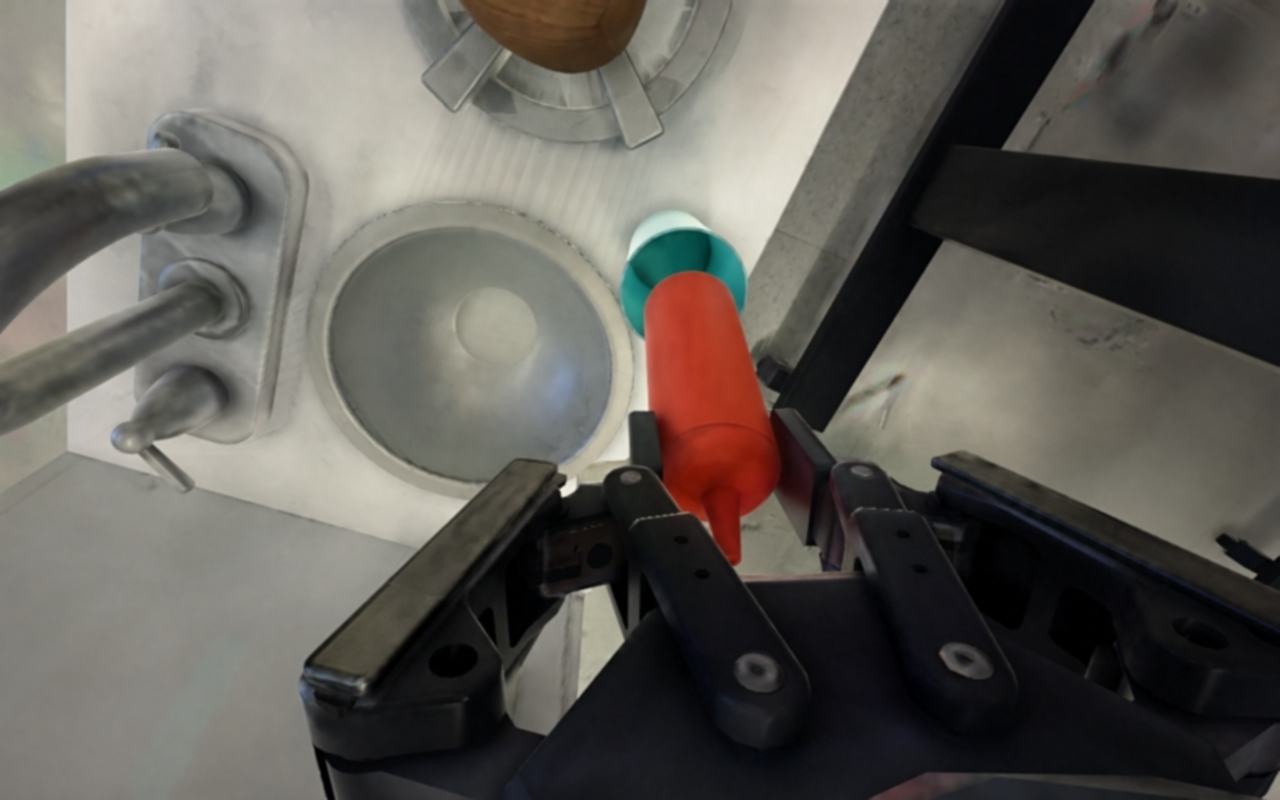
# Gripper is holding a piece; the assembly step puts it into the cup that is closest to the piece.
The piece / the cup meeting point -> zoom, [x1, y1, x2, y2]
[480, 140, 900, 560]
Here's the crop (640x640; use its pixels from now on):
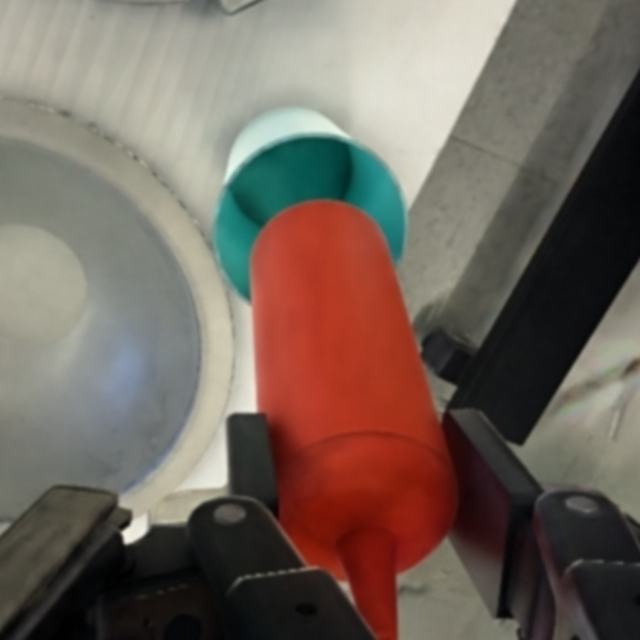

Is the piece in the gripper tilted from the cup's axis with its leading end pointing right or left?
right

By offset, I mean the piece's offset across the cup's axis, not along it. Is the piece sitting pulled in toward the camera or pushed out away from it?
Pushed out away from the camera, 6.1 mm.

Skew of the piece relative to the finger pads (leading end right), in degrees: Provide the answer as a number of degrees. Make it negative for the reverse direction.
+1

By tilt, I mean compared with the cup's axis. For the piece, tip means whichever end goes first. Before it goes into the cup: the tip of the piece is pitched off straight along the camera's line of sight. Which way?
Toward the lens

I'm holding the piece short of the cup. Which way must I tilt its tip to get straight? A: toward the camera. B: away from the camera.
B
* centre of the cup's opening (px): [310, 233]
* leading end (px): [318, 260]
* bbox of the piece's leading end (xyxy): [249, 197, 387, 317]
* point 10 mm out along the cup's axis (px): [314, 245]
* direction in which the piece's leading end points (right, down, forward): [-0.02, -0.63, 0.77]
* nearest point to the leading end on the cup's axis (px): [312, 237]
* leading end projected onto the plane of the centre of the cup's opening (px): [317, 255]
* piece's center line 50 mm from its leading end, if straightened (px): [345, 340]
